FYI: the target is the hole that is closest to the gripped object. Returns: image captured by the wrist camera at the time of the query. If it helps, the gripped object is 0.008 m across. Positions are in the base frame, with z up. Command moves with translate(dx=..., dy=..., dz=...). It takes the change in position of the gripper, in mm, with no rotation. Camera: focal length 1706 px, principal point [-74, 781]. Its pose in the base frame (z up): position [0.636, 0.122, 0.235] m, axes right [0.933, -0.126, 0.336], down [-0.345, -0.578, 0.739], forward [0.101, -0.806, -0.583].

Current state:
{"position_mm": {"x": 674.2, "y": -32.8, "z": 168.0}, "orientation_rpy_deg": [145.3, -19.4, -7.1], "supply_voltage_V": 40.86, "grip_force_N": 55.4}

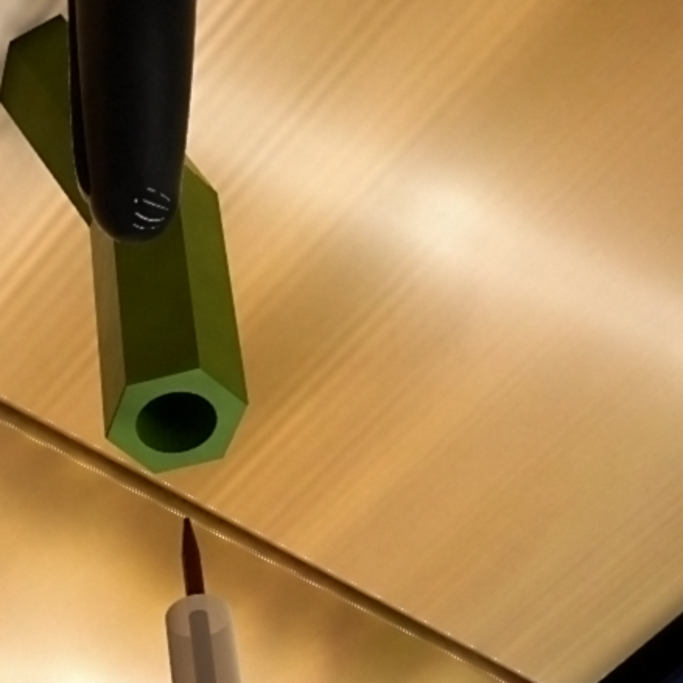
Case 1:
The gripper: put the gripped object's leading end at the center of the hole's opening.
translate(dx=4.7, dy=3.3, dz=-13.3)
